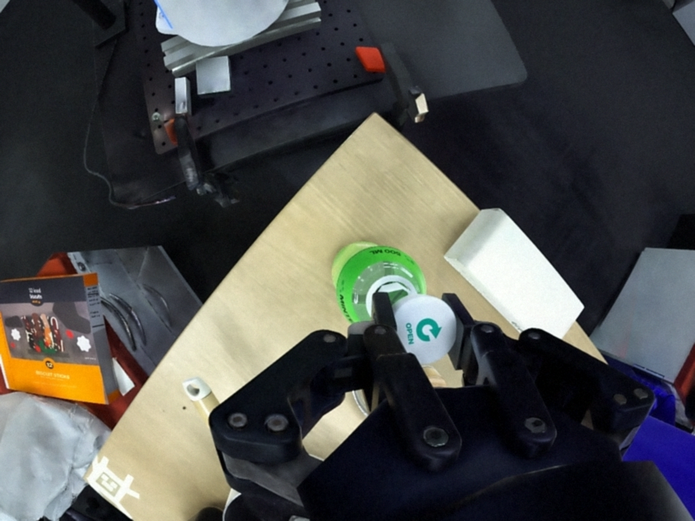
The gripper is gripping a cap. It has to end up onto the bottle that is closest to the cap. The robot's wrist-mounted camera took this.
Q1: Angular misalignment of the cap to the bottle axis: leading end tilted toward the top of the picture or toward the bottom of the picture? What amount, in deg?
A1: 8.5° down

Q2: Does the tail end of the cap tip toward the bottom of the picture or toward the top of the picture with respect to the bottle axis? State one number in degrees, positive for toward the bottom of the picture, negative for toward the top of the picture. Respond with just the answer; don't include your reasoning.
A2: -8.5
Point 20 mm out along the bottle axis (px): x=407, y=315
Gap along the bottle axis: 0.032 m
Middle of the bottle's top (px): x=398, y=307
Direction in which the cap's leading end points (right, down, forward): [0.00, 0.08, 1.00]
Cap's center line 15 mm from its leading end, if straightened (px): x=424, y=333
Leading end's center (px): x=415, y=325
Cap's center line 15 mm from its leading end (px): x=422, y=328
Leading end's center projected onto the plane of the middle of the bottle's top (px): x=401, y=311
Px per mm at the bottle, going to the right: 1.7

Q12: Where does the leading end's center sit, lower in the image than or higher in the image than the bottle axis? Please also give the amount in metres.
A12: 0.002 m lower

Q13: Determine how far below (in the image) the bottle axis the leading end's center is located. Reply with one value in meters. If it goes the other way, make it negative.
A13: 0.002
